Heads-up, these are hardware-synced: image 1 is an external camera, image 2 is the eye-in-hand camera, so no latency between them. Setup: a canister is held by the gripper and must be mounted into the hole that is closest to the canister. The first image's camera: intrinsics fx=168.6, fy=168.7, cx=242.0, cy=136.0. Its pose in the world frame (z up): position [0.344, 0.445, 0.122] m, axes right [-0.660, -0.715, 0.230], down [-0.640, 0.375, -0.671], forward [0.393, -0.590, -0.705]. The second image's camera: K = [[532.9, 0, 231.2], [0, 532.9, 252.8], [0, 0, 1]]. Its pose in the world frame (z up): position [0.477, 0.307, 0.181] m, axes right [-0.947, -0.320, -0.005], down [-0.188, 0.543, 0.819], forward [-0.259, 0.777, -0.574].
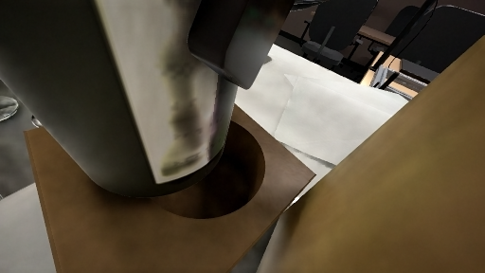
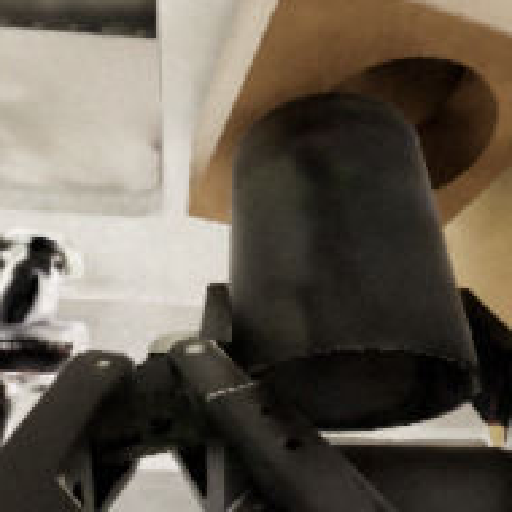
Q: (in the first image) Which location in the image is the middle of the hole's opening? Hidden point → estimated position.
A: [207, 154]

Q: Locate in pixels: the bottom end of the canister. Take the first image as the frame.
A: [163, 139]

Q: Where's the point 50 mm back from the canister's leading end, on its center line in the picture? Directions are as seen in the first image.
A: [144, 35]

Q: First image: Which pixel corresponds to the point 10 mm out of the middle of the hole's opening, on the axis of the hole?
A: [209, 142]

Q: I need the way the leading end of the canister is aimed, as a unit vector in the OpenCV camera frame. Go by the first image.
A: [-0.22, 0.67, 0.71]

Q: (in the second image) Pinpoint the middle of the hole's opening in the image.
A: [393, 142]

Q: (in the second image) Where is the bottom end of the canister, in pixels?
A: [322, 162]

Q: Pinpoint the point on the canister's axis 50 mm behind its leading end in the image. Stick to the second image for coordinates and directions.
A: [336, 287]

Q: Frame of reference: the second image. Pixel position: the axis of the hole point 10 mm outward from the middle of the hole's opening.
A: [398, 163]

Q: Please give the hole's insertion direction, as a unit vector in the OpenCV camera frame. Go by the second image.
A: [0.00, -0.82, 0.57]

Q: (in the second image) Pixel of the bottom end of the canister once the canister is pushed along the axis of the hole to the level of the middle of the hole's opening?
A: [322, 158]

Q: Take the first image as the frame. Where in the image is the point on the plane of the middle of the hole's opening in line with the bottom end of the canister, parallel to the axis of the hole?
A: [163, 142]

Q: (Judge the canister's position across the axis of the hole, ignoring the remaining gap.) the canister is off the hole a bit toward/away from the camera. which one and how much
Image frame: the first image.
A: away, 9.2 mm

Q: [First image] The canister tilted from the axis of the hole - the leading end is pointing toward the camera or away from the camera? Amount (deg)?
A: 0 deg

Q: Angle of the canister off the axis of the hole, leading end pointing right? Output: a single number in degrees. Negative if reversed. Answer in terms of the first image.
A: 1

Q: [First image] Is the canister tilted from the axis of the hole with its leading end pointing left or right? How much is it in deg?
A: right, 1 deg
